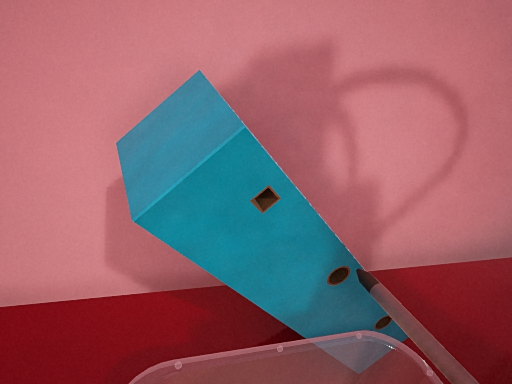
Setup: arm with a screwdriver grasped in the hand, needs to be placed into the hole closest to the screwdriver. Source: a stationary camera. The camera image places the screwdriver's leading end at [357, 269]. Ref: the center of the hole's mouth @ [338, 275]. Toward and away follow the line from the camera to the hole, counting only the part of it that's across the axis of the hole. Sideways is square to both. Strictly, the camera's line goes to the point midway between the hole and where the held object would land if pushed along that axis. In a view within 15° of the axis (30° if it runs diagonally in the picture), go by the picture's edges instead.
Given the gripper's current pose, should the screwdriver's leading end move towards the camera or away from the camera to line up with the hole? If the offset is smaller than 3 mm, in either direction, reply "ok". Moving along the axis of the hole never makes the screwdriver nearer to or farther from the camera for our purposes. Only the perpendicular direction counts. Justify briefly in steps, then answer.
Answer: Leading end at [357, 269], hole at [338, 275]
Gap along the axis ≈ 5.8 mm
Pushed straight in, it lands at [347, 257]
Its miss has a component of 9.3 px towards the camera
Scale that way ≈ 1.67 px/mm
Offset = 9.3 / 1.67 = 5.6 mm
Final answer: Away

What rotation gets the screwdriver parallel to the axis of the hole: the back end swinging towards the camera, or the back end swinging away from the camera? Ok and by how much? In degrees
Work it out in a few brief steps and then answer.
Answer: Leading end at [357, 269]
30 mm back along its center line: [426, 343]
If it were straight, that would be at [421, 349]
The difference has a component of 1.2 px towards the camera
At about 1.43 px/mm, that's 1.2 / 1.43 = 0.8 mm
Its back end leans asin(0.8 / 30) = 2° that way, so its leading end points away from the camera
Final answer: Away, 2 deg

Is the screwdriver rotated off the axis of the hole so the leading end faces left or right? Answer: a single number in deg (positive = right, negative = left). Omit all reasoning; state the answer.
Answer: -4

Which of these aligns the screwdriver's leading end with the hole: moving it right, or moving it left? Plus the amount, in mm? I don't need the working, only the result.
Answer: Left, 6.2 mm

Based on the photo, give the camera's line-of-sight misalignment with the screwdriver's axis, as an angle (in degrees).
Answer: 57 deg

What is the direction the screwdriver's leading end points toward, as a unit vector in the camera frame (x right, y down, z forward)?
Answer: [-0.40, -0.49, 0.77]

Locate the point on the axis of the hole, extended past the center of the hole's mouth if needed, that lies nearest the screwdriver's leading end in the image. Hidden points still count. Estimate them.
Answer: [347, 288]
